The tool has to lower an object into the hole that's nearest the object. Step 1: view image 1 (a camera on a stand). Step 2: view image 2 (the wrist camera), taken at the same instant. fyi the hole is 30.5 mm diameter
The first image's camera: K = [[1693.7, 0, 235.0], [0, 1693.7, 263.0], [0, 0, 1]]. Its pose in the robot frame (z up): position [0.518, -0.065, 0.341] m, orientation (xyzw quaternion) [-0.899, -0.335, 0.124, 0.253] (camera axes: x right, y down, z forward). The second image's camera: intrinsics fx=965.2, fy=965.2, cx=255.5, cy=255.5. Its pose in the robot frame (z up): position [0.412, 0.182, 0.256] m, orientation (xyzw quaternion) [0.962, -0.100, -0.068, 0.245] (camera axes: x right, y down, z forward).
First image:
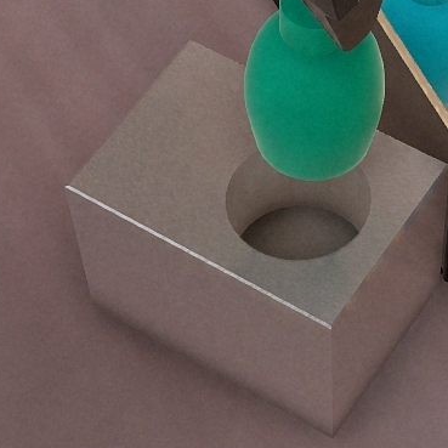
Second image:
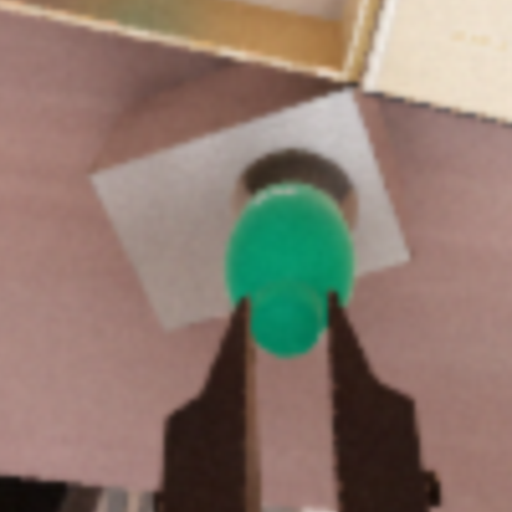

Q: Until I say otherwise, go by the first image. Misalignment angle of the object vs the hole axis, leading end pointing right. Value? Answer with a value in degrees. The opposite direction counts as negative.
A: -1
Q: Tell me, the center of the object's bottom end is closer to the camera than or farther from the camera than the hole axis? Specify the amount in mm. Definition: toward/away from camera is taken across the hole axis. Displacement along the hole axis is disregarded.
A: 2.1 mm farther
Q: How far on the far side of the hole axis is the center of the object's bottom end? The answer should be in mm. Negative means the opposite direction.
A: 2.1
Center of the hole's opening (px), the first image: [298, 198]
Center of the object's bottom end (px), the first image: [313, 136]
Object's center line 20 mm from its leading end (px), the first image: [314, 74]
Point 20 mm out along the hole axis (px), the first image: [295, 141]
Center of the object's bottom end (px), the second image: [292, 228]
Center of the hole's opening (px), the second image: [294, 208]
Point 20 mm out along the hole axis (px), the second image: [290, 248]
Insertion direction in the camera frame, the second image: [0.08, -0.48, 0.87]
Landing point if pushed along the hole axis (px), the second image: [296, 192]
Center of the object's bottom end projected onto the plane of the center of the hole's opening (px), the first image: [314, 190]
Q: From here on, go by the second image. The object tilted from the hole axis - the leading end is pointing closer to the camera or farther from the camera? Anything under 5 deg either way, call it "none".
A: none
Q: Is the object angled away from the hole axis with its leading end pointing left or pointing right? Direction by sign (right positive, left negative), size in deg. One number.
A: -1
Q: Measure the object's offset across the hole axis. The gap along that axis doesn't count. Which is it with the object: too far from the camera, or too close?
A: Too close to the camera, 4.1 mm.
